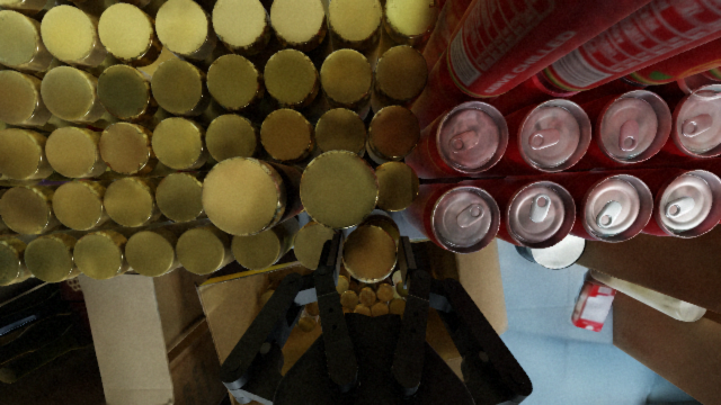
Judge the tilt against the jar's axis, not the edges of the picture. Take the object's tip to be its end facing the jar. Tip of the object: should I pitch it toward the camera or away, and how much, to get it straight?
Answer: Toward, 30°
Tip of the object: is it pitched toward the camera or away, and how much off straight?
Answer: Away, 30°
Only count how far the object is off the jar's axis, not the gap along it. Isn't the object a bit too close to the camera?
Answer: No
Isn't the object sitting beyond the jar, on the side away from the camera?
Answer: Yes
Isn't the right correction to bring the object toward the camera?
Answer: Yes
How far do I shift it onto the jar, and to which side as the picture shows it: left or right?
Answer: 12 mm to the right
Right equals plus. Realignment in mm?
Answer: 12 mm
